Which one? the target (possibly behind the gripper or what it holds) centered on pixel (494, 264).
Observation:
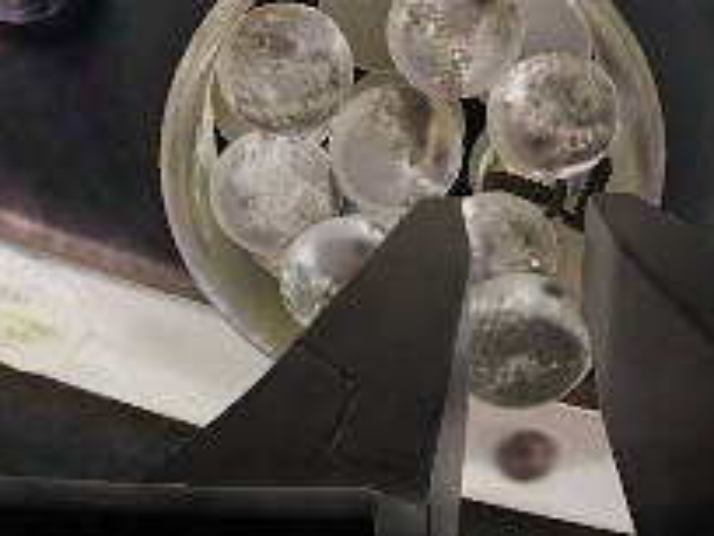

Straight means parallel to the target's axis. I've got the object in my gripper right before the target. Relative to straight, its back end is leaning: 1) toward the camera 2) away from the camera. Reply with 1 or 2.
2
